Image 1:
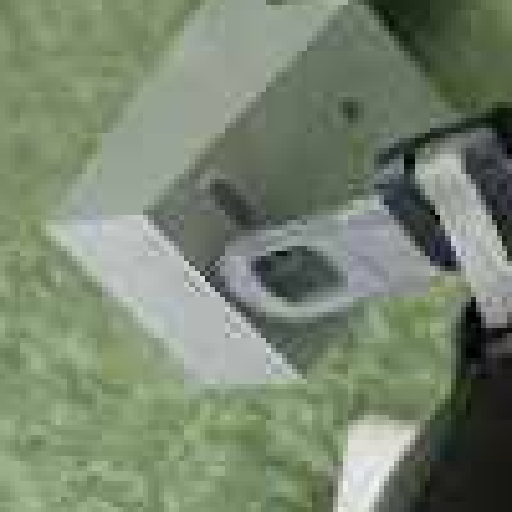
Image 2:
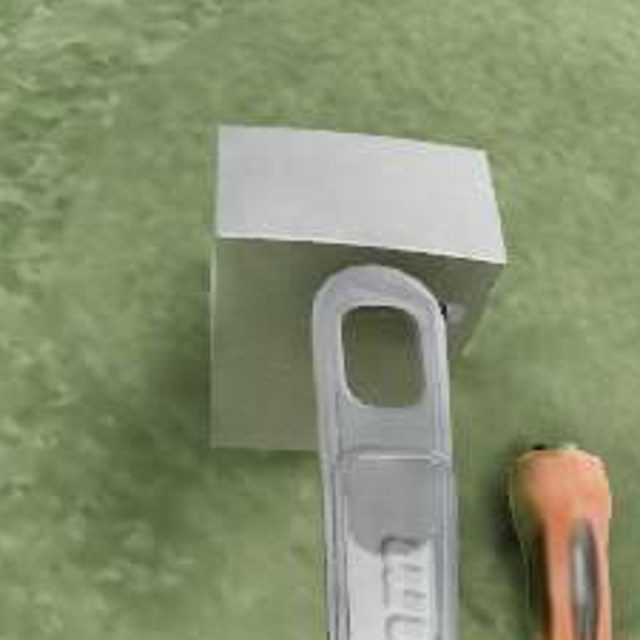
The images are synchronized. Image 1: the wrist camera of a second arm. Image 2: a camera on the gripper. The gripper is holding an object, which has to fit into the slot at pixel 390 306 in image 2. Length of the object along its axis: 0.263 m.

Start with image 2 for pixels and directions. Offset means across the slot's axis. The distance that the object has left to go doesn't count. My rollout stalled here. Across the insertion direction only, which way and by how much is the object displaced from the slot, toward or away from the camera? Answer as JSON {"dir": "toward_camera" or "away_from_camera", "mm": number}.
{"dir": "toward_camera", "mm": 17.6}

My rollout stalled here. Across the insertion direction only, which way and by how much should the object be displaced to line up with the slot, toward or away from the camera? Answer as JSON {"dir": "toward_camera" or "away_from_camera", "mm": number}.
{"dir": "away_from_camera", "mm": 17.6}

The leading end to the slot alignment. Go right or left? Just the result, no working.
Right

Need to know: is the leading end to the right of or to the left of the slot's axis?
Left

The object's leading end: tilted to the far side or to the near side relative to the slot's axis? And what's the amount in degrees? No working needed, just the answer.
Near side, 11°

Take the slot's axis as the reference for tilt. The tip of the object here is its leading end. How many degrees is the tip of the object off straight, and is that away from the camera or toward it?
11°, toward the camera
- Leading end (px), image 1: [237, 289]
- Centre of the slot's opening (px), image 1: [249, 222]
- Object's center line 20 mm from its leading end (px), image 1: [302, 270]
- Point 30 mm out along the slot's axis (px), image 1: [335, 213]
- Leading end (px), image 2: [373, 268]
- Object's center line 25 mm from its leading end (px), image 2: [381, 382]
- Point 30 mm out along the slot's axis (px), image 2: [399, 421]
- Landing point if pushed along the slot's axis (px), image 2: [371, 251]
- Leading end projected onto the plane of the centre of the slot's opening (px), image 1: [224, 290]

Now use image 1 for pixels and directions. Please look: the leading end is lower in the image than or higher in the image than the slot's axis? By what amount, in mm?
Lower, 15.3 mm

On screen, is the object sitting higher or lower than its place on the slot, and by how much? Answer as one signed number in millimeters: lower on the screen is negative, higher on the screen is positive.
-15.3 mm
